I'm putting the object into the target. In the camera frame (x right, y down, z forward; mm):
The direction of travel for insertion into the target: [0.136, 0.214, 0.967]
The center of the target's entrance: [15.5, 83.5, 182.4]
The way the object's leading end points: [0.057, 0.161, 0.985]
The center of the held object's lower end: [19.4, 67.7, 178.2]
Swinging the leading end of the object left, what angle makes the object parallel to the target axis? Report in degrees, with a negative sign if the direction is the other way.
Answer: -5

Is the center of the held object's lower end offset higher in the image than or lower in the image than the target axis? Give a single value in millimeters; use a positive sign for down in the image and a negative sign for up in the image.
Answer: -14.5

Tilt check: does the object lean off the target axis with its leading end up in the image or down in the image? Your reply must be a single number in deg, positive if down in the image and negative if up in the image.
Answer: -3

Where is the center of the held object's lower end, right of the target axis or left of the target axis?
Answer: Right
